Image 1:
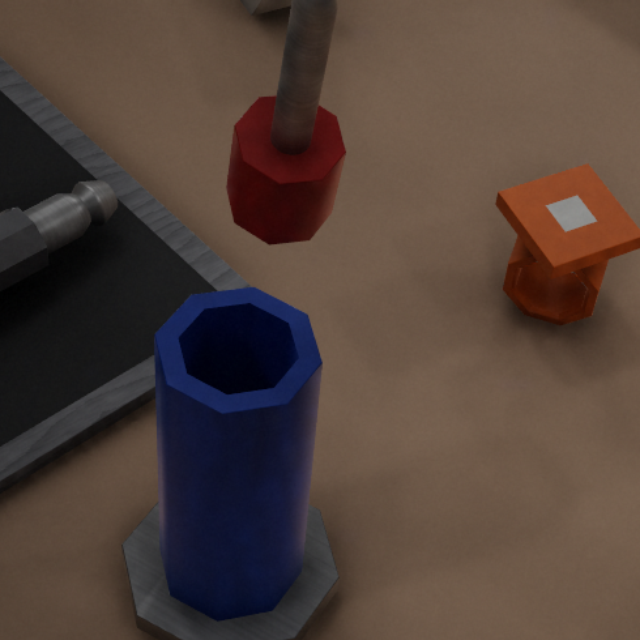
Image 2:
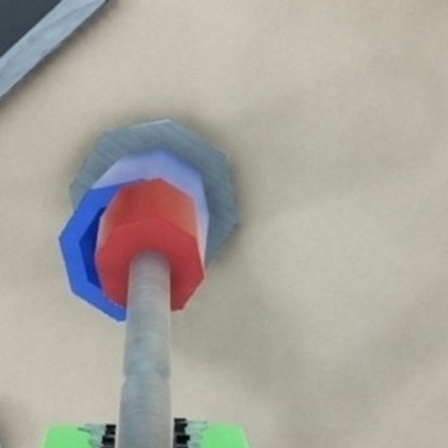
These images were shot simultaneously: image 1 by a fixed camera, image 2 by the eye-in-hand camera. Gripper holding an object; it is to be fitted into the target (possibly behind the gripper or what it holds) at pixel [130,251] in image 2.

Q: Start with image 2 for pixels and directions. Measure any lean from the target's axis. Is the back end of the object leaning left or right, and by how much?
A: Right, 3°
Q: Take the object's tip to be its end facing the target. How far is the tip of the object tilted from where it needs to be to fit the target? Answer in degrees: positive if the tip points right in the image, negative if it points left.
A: -3°
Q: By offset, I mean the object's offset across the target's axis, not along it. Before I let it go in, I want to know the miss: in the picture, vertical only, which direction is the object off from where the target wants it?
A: Up
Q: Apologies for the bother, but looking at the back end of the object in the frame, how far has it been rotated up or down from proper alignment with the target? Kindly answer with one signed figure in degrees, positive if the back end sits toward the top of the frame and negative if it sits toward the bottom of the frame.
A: -12°
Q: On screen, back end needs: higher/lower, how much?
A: Higher, 12°
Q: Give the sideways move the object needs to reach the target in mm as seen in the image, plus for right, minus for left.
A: -7 mm
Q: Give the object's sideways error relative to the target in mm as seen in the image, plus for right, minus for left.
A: +7 mm
